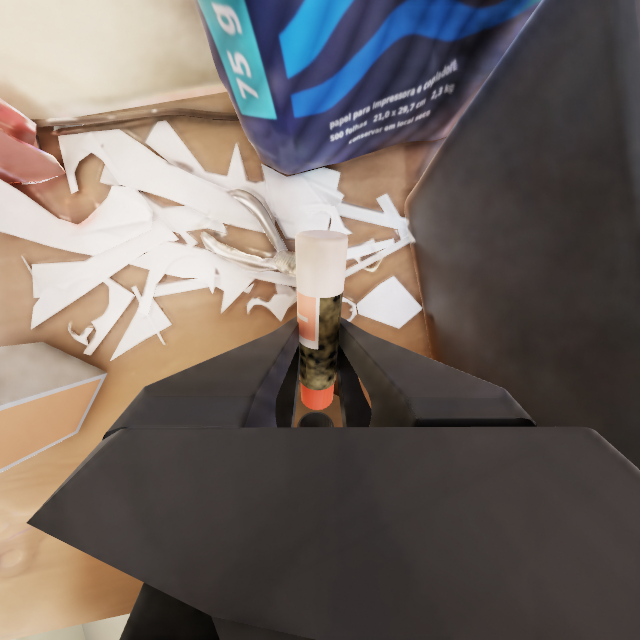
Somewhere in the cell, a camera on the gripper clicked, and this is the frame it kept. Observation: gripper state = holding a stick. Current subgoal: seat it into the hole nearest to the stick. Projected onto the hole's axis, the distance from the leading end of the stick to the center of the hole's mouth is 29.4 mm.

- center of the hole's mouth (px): (315, 427)
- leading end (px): (317, 397)
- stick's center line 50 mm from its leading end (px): (319, 314)
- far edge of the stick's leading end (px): (317, 385)
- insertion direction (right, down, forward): [-0.03, 0.86, 0.51]
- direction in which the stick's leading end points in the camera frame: [-0.03, 0.86, 0.51]
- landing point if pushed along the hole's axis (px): (316, 431)
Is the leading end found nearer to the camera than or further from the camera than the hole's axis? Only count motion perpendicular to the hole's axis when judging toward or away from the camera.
nearer
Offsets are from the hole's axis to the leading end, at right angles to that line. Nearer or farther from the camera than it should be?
nearer
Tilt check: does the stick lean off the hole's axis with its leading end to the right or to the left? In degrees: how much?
0 degrees
